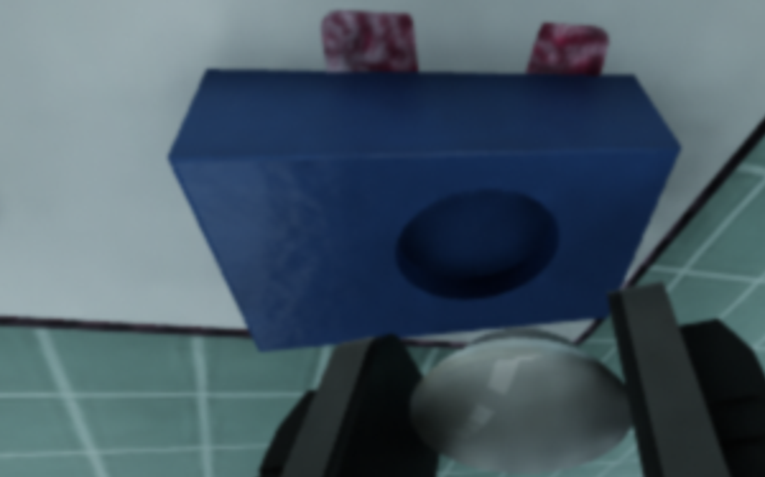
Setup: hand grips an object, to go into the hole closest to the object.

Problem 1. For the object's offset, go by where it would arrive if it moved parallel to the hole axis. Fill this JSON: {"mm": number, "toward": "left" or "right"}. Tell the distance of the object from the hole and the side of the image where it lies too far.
{"mm": 3.1, "toward": "right"}

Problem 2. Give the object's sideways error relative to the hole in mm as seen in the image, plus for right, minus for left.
+3.1 mm

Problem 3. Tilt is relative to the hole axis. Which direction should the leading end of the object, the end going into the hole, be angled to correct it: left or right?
left

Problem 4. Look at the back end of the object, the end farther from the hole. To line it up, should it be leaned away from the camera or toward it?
Away

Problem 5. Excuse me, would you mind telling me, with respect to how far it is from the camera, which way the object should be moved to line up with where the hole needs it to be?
Farther from the camera

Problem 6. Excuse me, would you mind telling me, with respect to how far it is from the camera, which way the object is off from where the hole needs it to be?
Too near the camera

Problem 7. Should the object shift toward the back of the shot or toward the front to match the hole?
Toward the back
